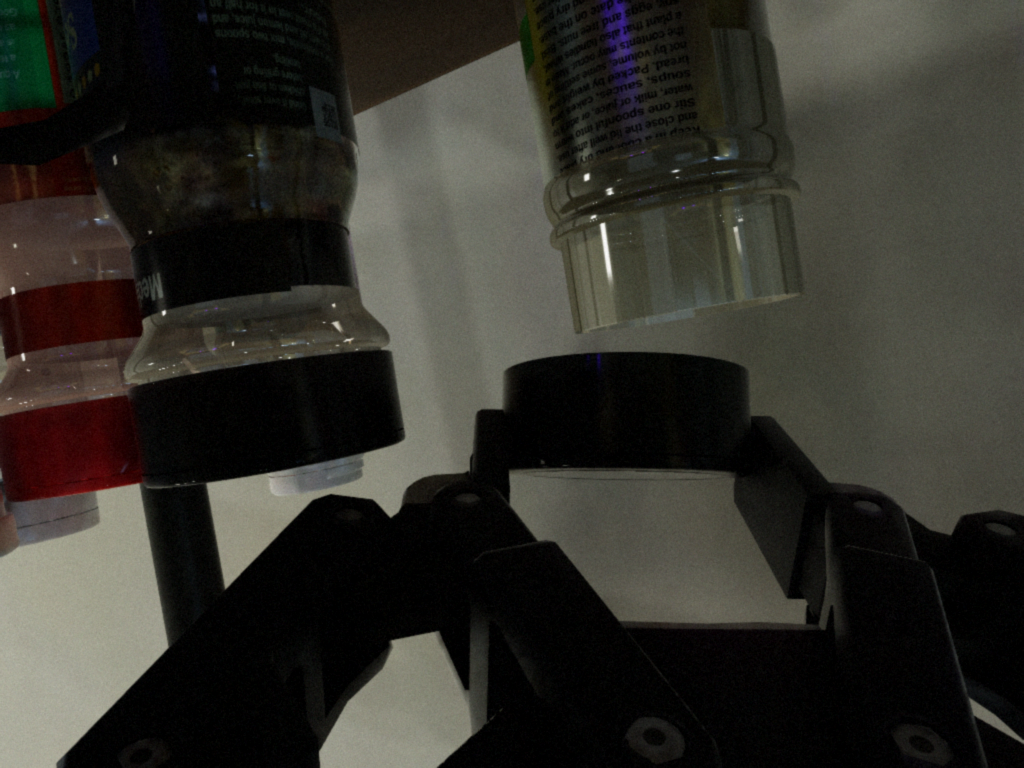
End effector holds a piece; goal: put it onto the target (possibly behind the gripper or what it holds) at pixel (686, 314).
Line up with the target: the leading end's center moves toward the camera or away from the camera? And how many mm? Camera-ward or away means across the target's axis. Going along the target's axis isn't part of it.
Can't tell exactly from this view: probably between 6.0 mm toward and 10.0 mm away. I'd look again from closer, or from another side.
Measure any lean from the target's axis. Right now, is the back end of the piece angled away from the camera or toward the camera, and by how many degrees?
Toward the camera, 12 degrees
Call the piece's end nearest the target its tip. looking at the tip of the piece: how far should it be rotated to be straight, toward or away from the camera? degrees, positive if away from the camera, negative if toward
-12°
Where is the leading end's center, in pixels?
(623, 376)
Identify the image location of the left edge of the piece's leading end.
(505, 378)
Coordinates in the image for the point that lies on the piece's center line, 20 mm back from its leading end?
(623, 465)
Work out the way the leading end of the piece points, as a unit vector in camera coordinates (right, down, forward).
[0.02, -0.99, 0.16]
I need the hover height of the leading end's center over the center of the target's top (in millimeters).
11.3 mm
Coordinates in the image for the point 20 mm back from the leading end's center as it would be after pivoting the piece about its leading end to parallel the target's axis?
(637, 463)
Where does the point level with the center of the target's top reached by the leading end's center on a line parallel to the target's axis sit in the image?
(615, 326)
